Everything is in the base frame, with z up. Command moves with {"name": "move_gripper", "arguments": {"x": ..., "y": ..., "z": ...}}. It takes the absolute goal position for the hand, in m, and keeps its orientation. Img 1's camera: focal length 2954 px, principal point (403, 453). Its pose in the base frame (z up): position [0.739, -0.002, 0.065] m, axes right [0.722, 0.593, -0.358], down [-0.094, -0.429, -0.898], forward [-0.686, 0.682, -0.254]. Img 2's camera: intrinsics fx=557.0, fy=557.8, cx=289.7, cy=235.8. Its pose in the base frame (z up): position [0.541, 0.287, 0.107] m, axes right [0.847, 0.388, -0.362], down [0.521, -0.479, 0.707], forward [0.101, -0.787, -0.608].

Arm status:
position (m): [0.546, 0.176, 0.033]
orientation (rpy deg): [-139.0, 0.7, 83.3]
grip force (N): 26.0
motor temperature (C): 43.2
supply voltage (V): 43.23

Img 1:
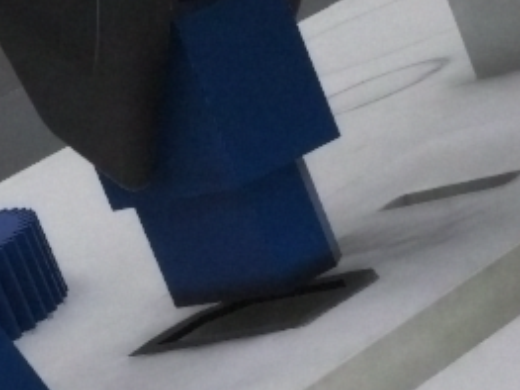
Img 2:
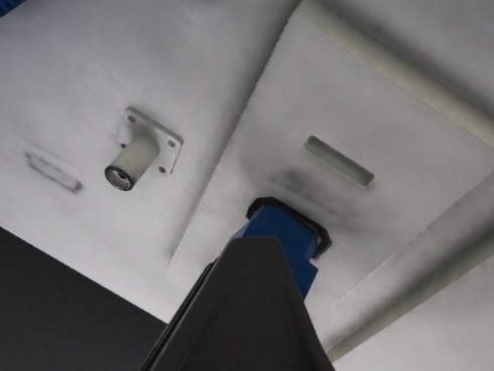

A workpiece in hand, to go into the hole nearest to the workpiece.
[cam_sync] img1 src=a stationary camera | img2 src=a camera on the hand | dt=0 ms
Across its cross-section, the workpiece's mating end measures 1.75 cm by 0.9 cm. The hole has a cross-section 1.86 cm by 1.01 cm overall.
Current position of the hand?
[0.546, 0.176, 0.033]
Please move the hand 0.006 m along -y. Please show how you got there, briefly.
Now at [0.546, 0.176, 0.033]
Move by [0.000, -0.006, 0.000]
x: 0.546 + 0.000 = 0.546
y: 0.176 - 0.006 = 0.170
z: 0.033 + 0.000 = 0.033
Answer: {"name": "move_gripper", "arguments": {"x": 0.546, "y": 0.170, "z": 0.033}}
